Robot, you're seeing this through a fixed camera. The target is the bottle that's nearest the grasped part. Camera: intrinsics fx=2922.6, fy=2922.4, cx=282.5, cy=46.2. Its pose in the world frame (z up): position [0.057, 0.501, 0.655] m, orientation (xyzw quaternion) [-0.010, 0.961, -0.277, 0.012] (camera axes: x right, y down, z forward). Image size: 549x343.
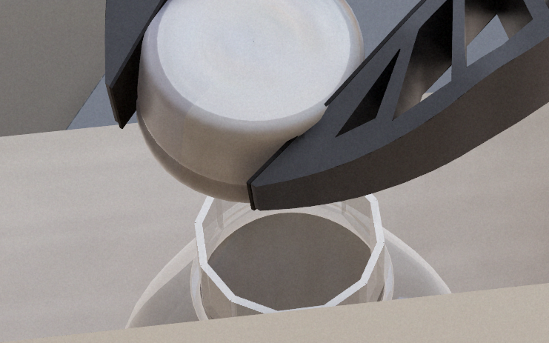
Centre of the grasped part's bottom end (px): (250, 109)
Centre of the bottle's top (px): (289, 232)
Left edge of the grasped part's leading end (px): (136, 110)
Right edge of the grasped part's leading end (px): (364, 108)
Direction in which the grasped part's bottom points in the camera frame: [-0.03, 0.59, 0.81]
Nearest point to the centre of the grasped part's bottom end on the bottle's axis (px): (287, 159)
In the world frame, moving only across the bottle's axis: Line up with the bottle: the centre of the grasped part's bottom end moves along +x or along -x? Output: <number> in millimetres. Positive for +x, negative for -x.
-6.9
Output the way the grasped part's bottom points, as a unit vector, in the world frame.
[0.05, 0.07, -1.00]
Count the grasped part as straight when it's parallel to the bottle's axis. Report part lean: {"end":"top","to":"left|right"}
{"end":"top","to":"right"}
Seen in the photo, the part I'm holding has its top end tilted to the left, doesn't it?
No
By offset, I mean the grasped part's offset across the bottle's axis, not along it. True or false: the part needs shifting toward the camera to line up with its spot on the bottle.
True
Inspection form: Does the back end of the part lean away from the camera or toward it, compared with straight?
The back end leans 3.6° away from the camera.
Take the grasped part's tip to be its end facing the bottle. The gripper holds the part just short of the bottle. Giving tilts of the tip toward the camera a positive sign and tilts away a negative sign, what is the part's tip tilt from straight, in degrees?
+3.6°
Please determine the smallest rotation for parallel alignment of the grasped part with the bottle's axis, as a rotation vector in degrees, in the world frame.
[-4, 3, 0]
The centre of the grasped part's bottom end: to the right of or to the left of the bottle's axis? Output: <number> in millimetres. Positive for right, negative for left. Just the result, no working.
-6.2
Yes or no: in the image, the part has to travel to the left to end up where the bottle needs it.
No
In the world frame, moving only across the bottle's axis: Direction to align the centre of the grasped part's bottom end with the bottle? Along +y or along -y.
+y
